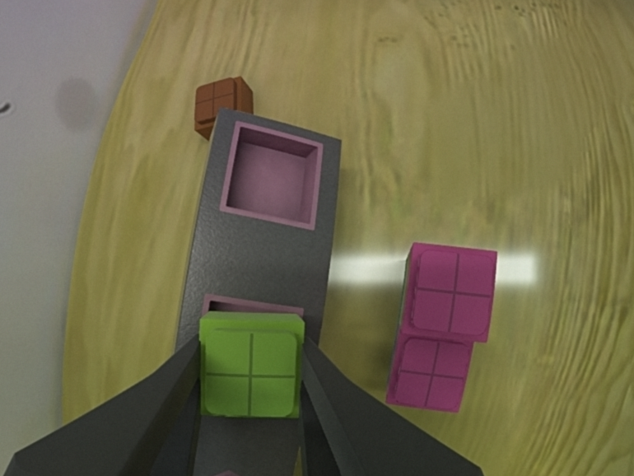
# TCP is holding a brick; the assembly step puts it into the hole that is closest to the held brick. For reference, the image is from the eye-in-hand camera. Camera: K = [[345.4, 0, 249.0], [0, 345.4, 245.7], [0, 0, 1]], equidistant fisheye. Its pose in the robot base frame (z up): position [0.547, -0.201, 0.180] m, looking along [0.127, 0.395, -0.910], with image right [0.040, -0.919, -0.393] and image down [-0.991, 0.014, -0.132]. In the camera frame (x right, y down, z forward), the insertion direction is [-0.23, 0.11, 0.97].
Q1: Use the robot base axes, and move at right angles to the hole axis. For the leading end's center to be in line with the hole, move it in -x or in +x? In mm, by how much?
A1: 0 mm
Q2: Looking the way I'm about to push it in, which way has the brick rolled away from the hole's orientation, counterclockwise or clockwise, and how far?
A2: Counterclockwise, 7.7°.
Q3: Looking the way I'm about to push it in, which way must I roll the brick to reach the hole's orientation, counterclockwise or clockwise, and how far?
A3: Clockwise, 7.7°.
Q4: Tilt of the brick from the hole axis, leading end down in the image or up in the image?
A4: up
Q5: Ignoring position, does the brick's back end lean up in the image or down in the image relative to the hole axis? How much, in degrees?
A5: 2.8° down
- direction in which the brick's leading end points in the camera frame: [0.02, 0.07, 1.00]
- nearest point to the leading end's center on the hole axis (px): (252, 355)
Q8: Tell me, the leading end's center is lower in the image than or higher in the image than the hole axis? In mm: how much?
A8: 0 mm
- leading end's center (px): (251, 356)
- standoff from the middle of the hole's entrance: 7 mm
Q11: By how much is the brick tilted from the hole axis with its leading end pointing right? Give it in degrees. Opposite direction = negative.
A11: 14.3
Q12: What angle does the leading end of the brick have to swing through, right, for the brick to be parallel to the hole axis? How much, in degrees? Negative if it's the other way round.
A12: -14.3
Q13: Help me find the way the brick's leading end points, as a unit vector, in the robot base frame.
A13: [0.06, 0.38, -0.92]
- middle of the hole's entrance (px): (248, 352)
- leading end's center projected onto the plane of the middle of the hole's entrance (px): (247, 352)
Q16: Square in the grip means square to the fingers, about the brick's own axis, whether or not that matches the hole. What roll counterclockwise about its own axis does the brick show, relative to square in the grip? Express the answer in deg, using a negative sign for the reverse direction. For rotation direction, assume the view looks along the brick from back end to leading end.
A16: -0.3
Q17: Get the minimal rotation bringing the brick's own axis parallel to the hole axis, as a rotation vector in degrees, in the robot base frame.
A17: [14, 3, 2]
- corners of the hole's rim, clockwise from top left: (209, 300), (298, 313), (284, 398), (196, 390)
